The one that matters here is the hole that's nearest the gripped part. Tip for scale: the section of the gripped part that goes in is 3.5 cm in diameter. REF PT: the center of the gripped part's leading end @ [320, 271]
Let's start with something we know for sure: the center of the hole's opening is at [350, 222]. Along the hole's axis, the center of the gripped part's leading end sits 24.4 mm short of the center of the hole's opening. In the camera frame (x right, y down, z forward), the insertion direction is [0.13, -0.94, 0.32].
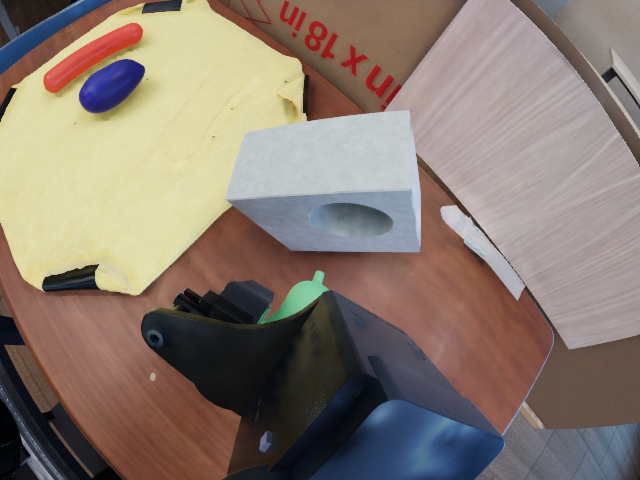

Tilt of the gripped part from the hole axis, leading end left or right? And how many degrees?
10 deg right

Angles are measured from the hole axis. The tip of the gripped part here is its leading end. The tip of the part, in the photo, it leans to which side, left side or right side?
right

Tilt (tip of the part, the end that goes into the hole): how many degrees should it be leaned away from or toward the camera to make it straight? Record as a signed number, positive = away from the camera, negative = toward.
-7°

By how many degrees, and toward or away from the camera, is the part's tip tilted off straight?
7 degrees, away from the camera.

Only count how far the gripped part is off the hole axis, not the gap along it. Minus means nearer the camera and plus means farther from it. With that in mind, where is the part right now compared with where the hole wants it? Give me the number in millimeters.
+5 mm

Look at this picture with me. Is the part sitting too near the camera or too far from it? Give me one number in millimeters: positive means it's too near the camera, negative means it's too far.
-5 mm

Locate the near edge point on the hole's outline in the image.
[354, 203]

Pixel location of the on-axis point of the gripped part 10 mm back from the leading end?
[313, 291]

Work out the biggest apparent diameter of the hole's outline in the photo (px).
85

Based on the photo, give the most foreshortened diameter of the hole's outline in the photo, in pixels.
34

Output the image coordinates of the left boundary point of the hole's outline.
[308, 217]

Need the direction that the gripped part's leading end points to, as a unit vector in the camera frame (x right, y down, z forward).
[0.31, -0.86, 0.41]

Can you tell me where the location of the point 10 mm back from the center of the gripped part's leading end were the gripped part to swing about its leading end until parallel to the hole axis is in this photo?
[317, 292]

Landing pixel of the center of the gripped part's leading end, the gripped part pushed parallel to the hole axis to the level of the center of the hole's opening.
[326, 223]
